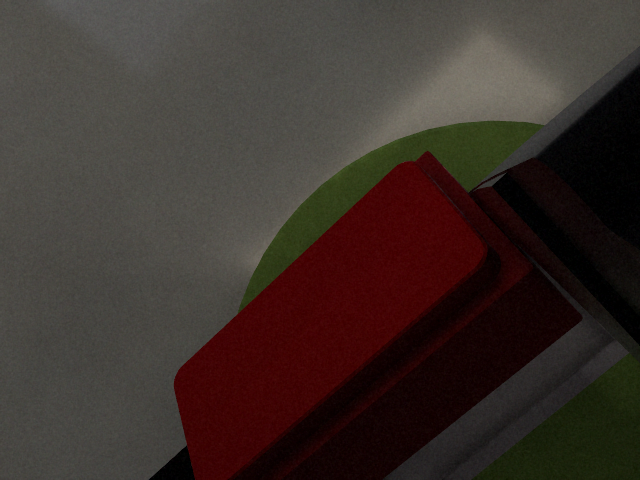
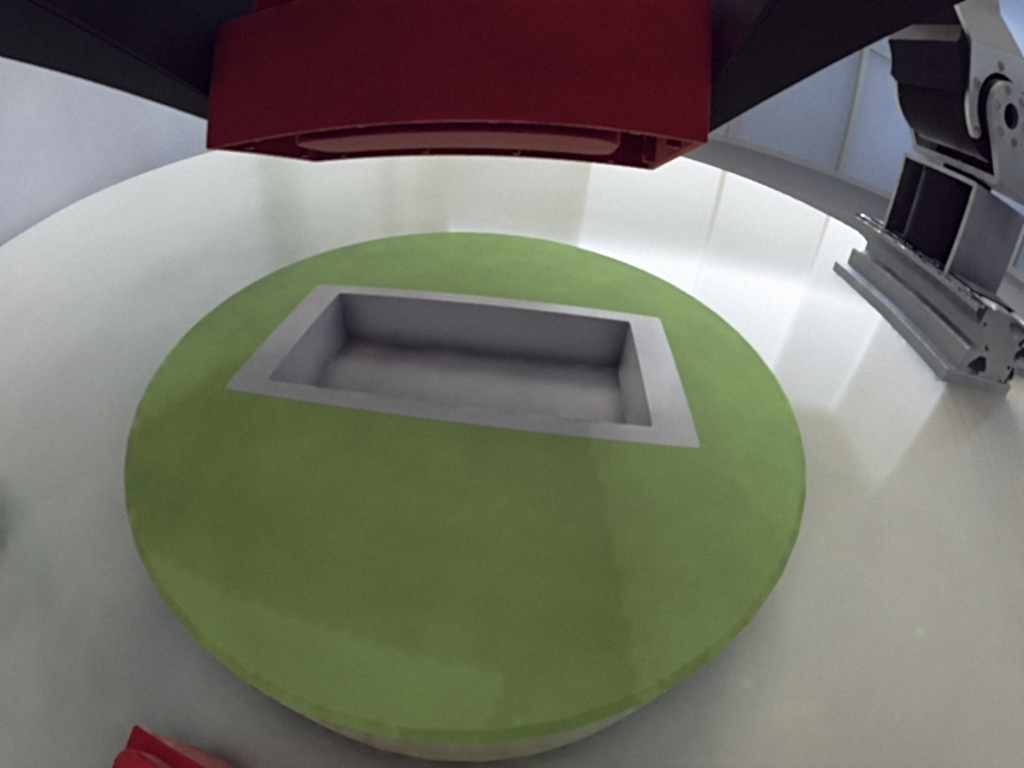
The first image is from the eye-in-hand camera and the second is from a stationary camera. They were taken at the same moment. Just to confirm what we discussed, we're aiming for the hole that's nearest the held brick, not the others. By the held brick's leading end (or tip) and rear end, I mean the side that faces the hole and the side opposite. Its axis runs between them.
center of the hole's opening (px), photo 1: [451, 374]
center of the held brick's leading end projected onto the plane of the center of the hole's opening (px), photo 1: [448, 387]
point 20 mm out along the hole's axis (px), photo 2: [466, 241]
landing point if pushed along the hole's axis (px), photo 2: [449, 349]
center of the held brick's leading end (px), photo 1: [389, 370]
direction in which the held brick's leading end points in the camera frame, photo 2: [-0.06, 0.93, 0.37]
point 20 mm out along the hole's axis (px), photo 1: [422, 364]

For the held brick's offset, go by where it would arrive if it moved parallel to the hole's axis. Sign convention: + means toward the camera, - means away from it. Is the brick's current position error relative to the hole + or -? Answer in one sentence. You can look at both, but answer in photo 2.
The error is +.

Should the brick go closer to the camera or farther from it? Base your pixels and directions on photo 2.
Farther
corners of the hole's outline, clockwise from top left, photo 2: [339, 292], [629, 321], [652, 426], [266, 379]

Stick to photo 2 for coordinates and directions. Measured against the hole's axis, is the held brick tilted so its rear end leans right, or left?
right

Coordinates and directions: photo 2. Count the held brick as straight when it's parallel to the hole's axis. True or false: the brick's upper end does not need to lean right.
true

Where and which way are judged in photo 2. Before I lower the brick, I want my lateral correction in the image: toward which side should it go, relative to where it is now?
The right.

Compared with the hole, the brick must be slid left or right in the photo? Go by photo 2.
Right

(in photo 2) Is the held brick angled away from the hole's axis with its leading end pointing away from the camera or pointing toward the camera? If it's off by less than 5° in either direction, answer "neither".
toward

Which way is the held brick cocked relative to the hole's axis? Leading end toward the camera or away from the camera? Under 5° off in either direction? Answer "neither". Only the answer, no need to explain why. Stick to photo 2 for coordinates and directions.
toward
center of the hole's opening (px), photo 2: [464, 345]
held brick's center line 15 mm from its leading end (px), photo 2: [457, 48]
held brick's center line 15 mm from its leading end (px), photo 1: [340, 343]
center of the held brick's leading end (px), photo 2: [450, 142]
